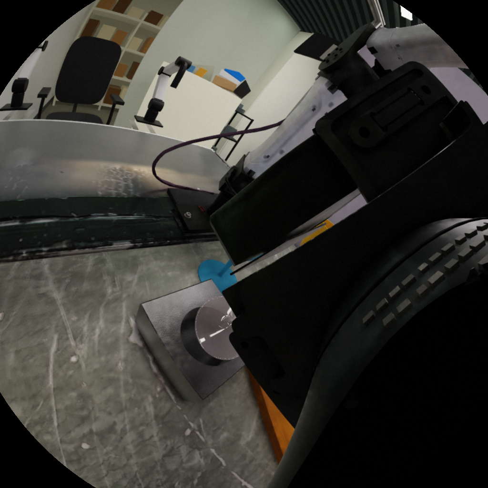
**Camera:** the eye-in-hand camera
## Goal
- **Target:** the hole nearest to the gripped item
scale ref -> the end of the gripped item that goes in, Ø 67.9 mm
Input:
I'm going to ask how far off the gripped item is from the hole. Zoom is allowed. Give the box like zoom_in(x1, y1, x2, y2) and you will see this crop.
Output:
zoom_in(150, 270, 270, 390)
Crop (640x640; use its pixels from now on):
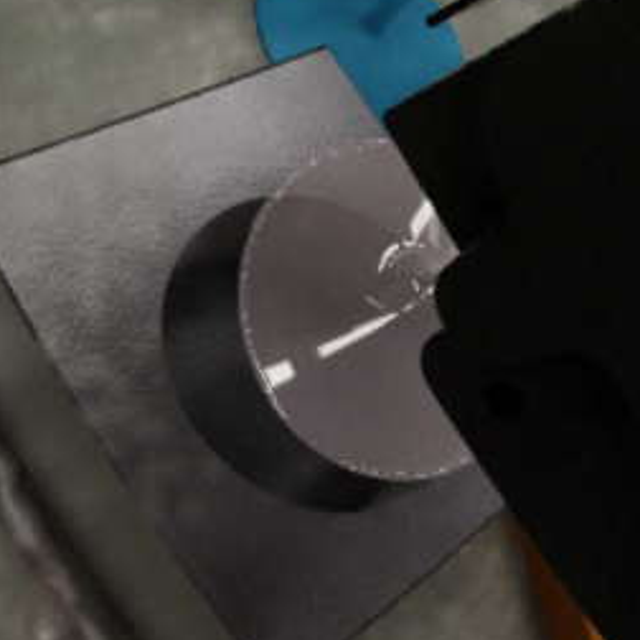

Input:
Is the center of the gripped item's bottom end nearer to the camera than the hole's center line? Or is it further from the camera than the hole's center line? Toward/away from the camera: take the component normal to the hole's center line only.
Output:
further

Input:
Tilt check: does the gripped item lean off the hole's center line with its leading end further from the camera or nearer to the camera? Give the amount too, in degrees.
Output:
further, 7 degrees

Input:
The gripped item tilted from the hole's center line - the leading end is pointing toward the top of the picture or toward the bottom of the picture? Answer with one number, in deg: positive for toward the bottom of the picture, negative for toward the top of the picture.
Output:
-13

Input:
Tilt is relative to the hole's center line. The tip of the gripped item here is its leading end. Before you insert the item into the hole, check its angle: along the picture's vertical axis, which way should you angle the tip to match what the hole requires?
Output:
Down

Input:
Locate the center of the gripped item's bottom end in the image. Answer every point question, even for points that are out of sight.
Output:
[398, 307]

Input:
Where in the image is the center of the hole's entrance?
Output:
[326, 346]

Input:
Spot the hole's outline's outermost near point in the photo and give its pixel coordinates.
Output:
[200, 436]

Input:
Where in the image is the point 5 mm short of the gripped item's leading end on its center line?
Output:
[412, 304]

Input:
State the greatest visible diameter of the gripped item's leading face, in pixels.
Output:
343 px

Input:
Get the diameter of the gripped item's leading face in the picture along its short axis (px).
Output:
294 px

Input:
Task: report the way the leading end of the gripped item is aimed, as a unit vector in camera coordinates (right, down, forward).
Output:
[-0.60, 0.45, 0.66]

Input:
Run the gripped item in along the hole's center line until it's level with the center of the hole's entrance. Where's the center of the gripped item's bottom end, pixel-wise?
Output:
[358, 337]
